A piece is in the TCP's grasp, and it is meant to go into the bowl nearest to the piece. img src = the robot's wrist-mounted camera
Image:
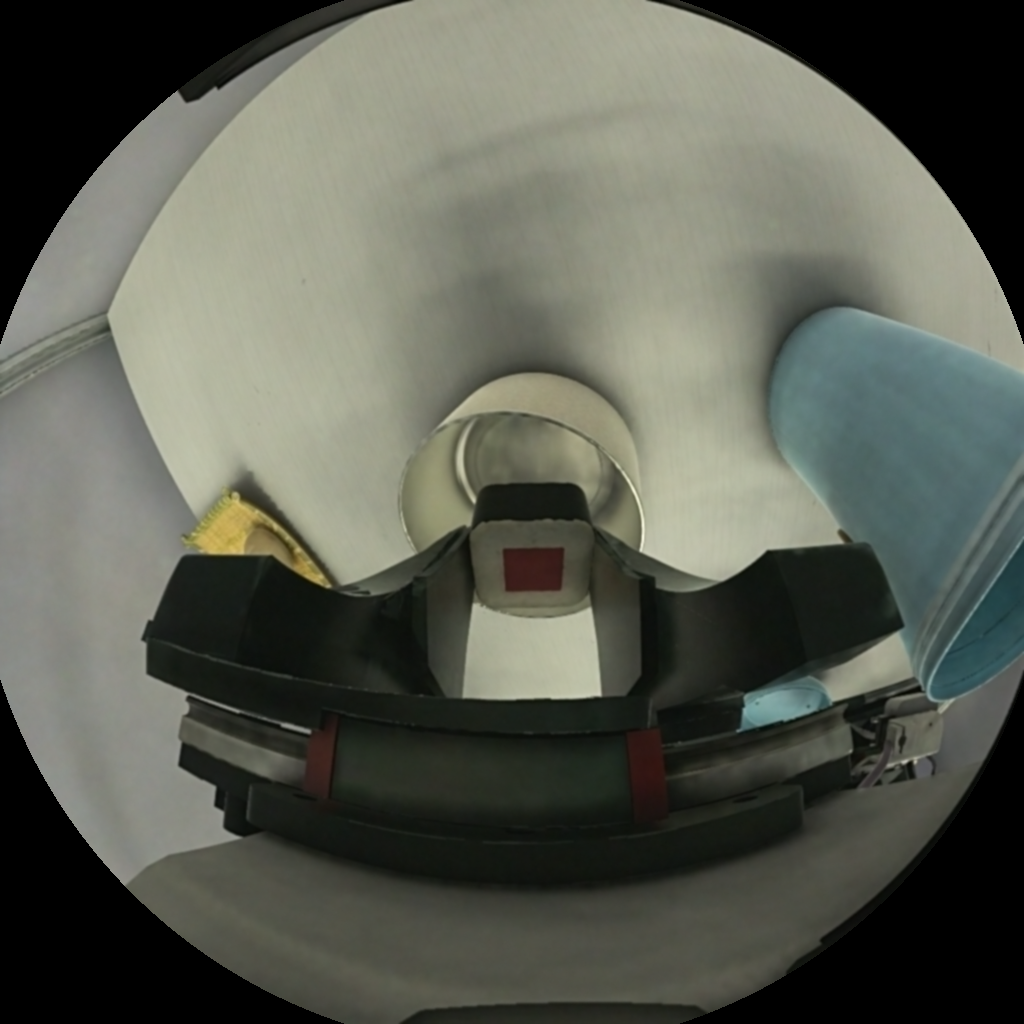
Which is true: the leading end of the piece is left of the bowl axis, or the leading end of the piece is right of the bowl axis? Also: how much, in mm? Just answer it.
right, 6 mm
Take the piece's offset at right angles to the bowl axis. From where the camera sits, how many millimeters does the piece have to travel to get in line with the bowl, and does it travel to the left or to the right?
6 mm, to the left
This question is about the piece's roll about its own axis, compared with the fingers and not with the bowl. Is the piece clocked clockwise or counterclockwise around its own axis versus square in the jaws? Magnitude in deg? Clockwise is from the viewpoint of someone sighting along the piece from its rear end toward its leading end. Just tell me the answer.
clockwise, 1.3°
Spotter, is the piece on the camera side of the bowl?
Yes
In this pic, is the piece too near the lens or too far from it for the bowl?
Too near
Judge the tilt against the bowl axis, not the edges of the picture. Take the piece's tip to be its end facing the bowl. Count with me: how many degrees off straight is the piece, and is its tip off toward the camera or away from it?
3.6 degrees, away from the camera.
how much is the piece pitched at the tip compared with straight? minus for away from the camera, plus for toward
-3.6°
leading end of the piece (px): [531, 526]
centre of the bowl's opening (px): [513, 535]
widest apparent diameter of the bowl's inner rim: 245 px
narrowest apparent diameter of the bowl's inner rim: 193 px
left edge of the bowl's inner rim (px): [400, 495]
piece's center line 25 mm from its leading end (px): [532, 569]
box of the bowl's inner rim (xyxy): [400, 415, 639, 616]
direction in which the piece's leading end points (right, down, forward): [0.02, -0.56, 0.83]
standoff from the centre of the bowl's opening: 9 mm
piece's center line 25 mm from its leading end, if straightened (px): [517, 569]
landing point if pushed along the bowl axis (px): [535, 514]
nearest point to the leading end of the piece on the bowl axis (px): [509, 547]
